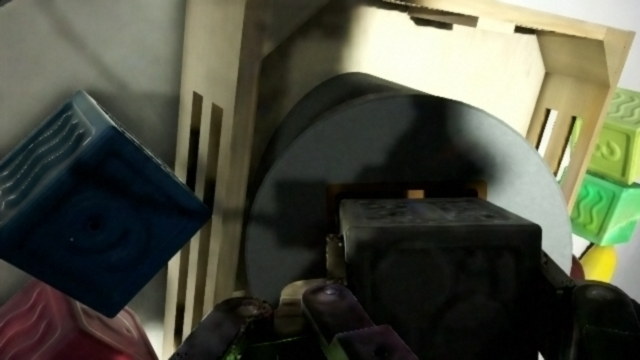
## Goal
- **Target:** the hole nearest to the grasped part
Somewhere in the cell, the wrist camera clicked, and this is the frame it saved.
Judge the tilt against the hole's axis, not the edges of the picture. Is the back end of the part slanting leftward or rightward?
It slants rightward.

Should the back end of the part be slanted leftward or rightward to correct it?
It should be slanted leftward.

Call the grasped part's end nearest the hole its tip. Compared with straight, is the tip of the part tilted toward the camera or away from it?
The tip is tilted 4° away from the camera.
